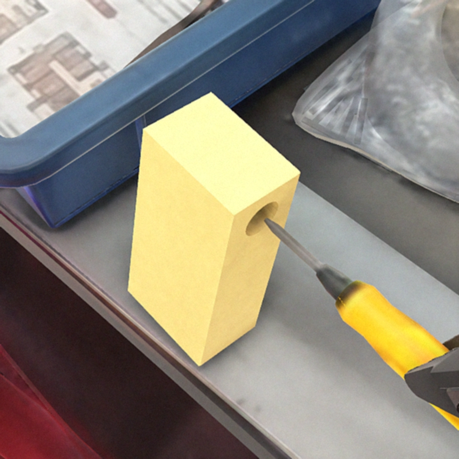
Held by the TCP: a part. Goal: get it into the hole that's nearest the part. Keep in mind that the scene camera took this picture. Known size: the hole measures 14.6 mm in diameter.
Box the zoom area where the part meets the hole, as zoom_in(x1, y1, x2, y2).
zoom_in(230, 170, 370, 310)
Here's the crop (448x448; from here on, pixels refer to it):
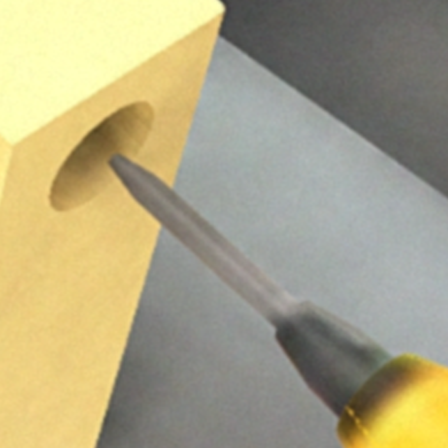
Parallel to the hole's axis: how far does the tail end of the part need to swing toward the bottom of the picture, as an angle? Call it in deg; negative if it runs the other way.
1
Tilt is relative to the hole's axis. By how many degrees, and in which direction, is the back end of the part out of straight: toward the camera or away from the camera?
4°, toward the camera
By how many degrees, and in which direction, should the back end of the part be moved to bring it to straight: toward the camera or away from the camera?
4°, away from the camera
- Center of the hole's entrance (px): (101, 157)
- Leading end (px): (114, 159)
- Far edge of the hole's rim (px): (120, 174)
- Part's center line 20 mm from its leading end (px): (248, 281)
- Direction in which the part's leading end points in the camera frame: [-0.65, -0.61, 0.45]
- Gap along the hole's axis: 0.0014 m
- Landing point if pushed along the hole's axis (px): (104, 150)
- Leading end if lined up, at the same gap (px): (111, 165)
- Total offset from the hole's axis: 0.0009 m
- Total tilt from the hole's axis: 5 degrees
